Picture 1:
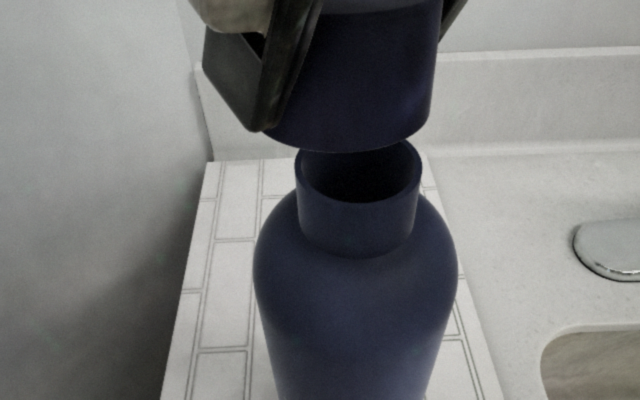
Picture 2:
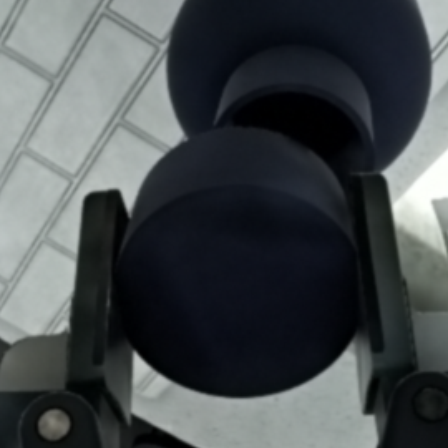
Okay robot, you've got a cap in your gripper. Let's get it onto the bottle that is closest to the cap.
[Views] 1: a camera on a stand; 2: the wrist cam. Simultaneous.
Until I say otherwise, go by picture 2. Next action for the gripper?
Tilt the cap's tail end 4.5 degrees left and 7.7 degrees away from the camera, pivoting on its leading end. Move the cap 8 mm right and 3 mm toward the camera. Then slide it straight on.
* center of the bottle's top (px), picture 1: (357, 162)
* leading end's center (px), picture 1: (339, 109)
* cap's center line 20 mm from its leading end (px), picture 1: (339, 24)
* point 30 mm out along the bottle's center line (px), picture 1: (361, 67)
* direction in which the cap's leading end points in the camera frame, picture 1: [0.03, 0.81, 0.59]
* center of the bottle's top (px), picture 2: (290, 159)
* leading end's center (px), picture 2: (241, 226)
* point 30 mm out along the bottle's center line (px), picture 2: (282, 239)
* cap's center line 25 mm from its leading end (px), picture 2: (239, 296)
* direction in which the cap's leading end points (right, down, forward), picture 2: [0.06, -0.42, 0.91]
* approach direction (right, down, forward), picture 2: [0.14, -0.53, 0.84]
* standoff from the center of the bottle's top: 23 mm
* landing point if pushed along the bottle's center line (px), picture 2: (251, 167)
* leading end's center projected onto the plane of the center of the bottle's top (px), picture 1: (339, 179)
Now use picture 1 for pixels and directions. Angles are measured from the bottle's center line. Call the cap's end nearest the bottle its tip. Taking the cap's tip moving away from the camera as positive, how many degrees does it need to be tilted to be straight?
8.9°
